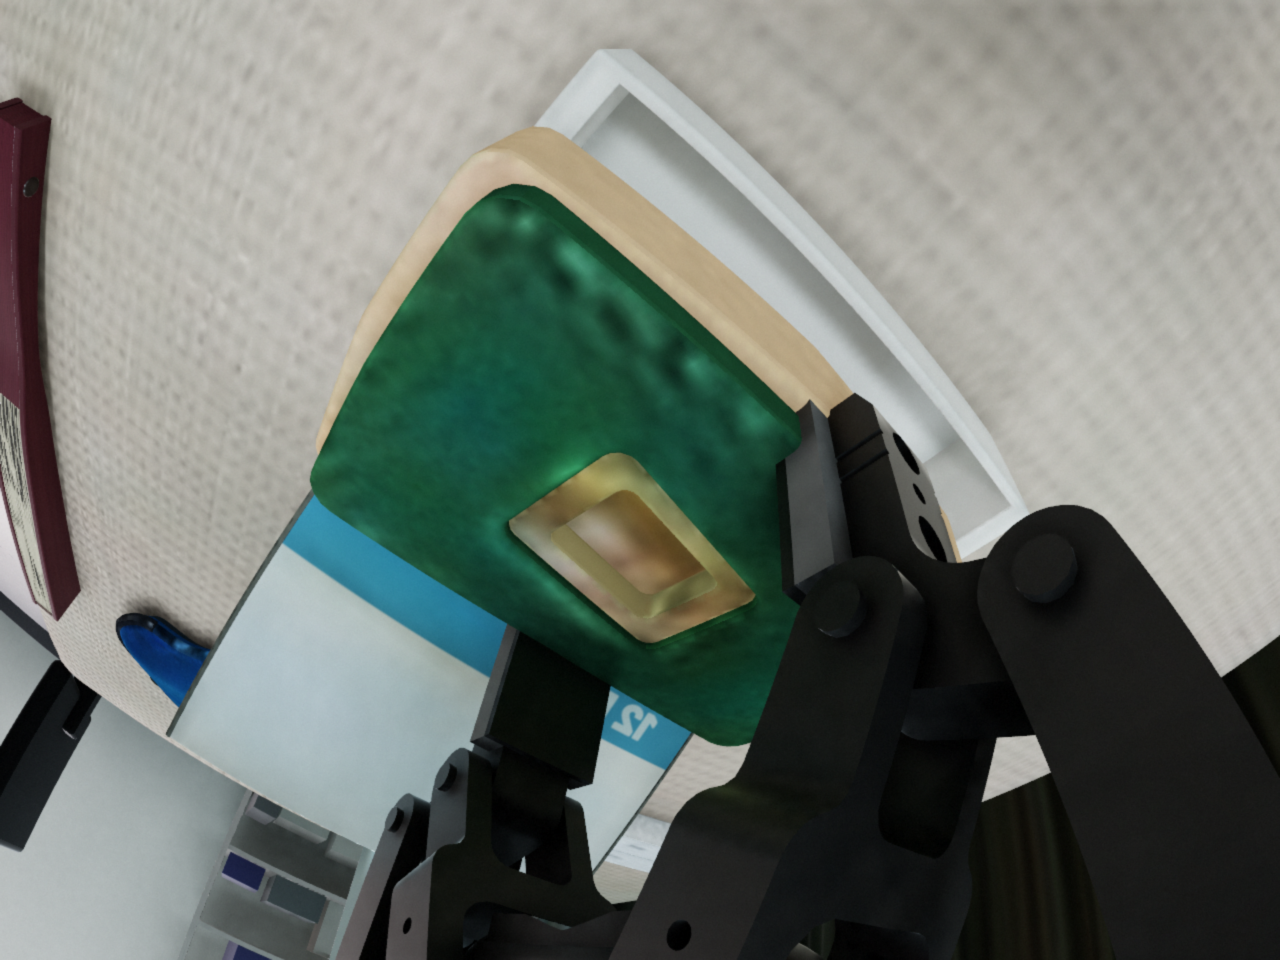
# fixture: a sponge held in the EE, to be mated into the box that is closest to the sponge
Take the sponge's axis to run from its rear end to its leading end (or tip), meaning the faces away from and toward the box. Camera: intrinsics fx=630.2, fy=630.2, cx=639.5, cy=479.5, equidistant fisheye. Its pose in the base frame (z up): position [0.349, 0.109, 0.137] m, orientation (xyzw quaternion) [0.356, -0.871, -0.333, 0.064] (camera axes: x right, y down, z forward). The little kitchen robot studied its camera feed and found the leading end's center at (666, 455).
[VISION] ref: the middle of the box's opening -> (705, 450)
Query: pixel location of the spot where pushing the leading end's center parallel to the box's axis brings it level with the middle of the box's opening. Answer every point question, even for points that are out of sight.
(671, 418)

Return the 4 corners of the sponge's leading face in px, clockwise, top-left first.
(546, 96), (973, 527), (729, 657), (342, 385)

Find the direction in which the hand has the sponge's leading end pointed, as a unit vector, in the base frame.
[0.01, -0.01, -1.00]

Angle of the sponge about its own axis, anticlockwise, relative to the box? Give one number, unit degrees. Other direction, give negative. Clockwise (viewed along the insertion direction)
-0.3

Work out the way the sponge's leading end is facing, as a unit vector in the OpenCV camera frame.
[0.13, -0.64, 0.76]

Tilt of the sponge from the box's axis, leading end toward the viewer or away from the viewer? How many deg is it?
1.0° toward

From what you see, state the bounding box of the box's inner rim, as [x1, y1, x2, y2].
[375, 82, 1011, 658]

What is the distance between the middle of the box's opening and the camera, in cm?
13.3 cm

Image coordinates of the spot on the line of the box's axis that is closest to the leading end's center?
(702, 488)

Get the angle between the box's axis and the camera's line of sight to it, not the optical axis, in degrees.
36.2

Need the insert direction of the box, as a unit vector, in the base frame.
[0.00, 0.00, -1.00]

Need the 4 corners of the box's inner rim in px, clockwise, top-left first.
(620, 82), (1011, 508), (745, 658), (375, 395)

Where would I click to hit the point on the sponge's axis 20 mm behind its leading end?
(654, 529)

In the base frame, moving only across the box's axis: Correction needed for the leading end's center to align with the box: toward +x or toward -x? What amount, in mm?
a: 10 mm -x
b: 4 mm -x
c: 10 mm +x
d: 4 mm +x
a

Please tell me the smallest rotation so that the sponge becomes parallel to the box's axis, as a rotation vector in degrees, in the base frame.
[1, 1, 0]

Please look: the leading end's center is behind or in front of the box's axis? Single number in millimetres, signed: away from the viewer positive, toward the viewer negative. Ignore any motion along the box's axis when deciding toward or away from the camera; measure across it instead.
-7

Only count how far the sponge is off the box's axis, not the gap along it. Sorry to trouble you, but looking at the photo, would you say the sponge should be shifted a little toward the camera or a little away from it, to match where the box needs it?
away
